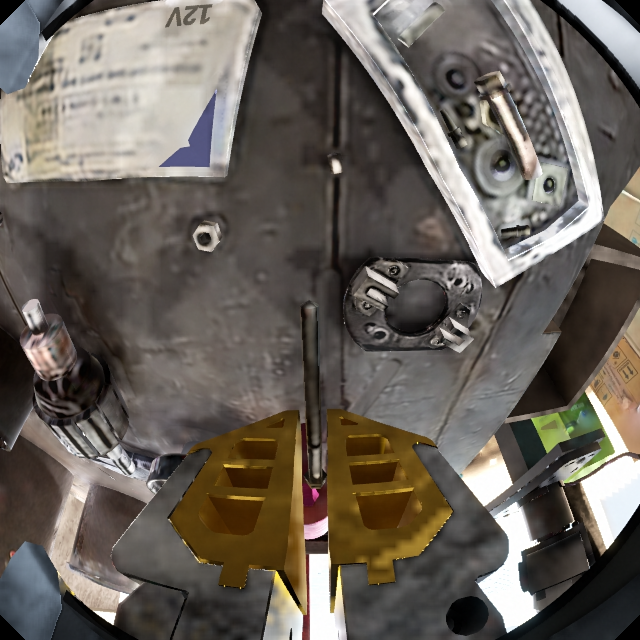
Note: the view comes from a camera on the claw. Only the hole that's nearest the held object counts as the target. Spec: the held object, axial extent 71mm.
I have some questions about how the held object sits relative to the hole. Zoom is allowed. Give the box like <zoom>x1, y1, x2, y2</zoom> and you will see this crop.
<zoom>250, 420, 360, 530</zoom>
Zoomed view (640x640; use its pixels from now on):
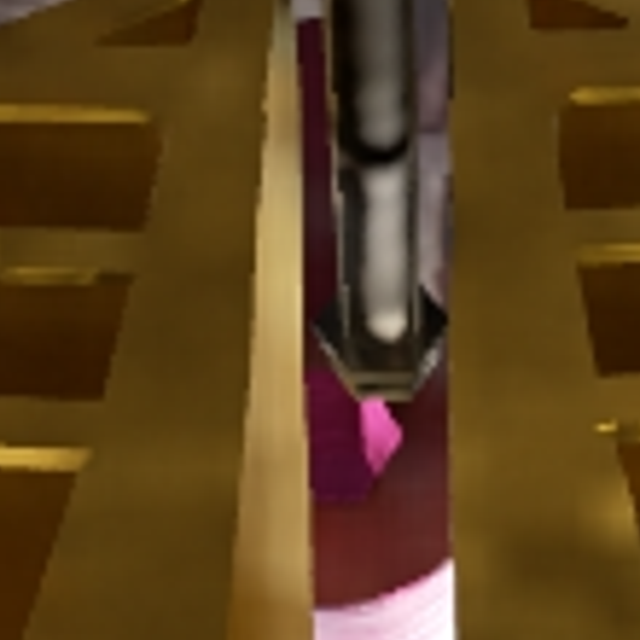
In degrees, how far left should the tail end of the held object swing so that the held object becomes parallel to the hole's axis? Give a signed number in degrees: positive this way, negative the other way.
0
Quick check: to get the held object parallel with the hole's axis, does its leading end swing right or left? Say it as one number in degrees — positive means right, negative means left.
0
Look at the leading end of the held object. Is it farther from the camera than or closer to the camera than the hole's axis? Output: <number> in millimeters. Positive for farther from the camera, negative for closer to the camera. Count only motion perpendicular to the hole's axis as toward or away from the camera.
1.4
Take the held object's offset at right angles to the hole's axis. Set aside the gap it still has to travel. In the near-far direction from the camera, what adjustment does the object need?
Move it nearer the camera.
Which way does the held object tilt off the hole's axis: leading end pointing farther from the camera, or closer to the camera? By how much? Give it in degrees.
16 deg closer
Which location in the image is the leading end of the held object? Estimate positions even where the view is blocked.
(383, 363)
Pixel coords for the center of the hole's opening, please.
(320, 434)
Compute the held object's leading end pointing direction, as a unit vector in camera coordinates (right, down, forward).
[0.02, 0.93, 0.37]
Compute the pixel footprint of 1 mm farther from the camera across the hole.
13.0
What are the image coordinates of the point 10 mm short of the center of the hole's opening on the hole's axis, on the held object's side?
(315, 388)
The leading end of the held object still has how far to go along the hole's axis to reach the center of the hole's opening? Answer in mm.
10.2 mm
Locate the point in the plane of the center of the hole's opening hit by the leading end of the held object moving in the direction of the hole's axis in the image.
(384, 413)
